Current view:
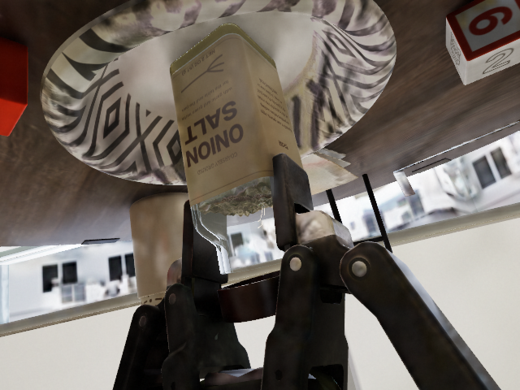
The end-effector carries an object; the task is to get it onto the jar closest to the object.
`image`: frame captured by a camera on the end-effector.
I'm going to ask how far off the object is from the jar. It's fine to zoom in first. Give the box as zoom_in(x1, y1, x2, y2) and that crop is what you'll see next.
zoom_in(150, 180, 330, 360)
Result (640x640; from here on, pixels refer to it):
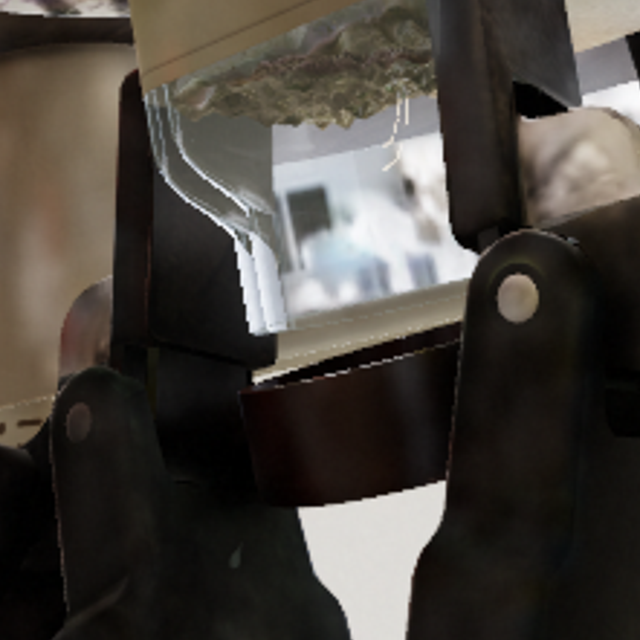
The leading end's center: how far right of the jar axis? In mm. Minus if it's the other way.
-0.2
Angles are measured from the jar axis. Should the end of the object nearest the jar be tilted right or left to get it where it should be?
right
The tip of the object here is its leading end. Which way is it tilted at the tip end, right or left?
left
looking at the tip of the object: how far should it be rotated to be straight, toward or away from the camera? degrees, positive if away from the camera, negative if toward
+4°
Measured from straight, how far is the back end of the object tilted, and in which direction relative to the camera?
4°, away from the camera
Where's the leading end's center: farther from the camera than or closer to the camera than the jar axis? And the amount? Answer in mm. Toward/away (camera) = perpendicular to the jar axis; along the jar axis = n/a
Can't tell exactly from this view: probably between 18.0 mm closer and 9.0 mm farther. A closer look or another angle would help.
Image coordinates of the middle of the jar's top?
[413, 299]
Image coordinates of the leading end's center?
[420, 339]
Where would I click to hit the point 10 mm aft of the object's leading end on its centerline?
[443, 425]
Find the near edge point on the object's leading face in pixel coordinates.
[423, 351]
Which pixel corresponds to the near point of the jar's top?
[411, 289]
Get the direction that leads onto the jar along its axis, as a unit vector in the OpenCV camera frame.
[-0.21, -0.94, 0.27]
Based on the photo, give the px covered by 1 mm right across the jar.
8.5
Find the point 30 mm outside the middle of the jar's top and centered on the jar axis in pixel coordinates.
[470, 571]
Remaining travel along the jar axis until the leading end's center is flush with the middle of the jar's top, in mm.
4.7 mm
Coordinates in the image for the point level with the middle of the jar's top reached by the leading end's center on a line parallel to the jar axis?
[411, 300]
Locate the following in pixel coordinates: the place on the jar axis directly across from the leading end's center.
[421, 339]
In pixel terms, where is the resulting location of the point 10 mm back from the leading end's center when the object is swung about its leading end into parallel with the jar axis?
[438, 427]
